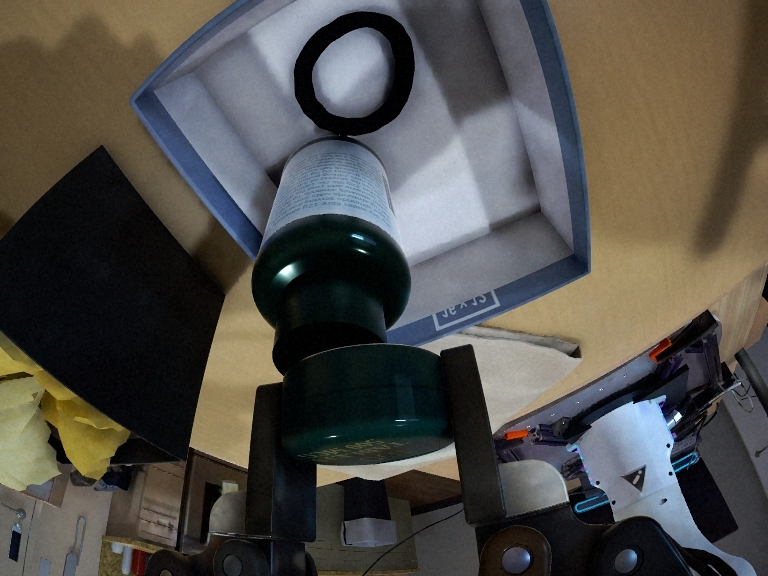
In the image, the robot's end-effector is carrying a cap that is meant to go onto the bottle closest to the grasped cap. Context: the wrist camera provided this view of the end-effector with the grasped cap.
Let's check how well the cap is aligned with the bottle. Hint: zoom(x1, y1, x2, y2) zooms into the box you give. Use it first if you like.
zoom(180, 200, 550, 570)
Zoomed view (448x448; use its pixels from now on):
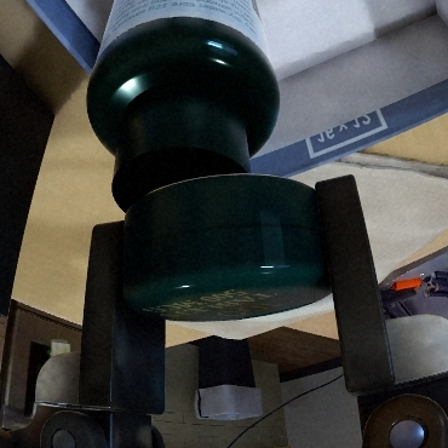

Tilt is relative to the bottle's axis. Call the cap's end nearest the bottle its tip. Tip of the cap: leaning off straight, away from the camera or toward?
Toward

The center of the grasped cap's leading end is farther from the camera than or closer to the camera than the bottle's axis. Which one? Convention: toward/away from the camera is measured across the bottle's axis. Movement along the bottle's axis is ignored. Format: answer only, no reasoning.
Closer

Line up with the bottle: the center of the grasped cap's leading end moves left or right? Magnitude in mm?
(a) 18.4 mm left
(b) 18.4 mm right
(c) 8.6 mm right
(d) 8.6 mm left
d

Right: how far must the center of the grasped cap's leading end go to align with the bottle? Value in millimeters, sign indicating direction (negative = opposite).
-8.6
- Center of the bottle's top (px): (182, 194)
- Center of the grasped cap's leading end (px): (224, 218)
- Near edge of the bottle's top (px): (178, 146)
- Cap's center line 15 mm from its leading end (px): (232, 291)
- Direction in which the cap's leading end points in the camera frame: [-0.11, -0.81, 0.58]
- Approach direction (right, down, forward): [-0.09, -0.68, 0.73]
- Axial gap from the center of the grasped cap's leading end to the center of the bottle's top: 9.2 mm
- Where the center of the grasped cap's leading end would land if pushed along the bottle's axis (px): (222, 181)
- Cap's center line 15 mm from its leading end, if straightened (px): (230, 287)
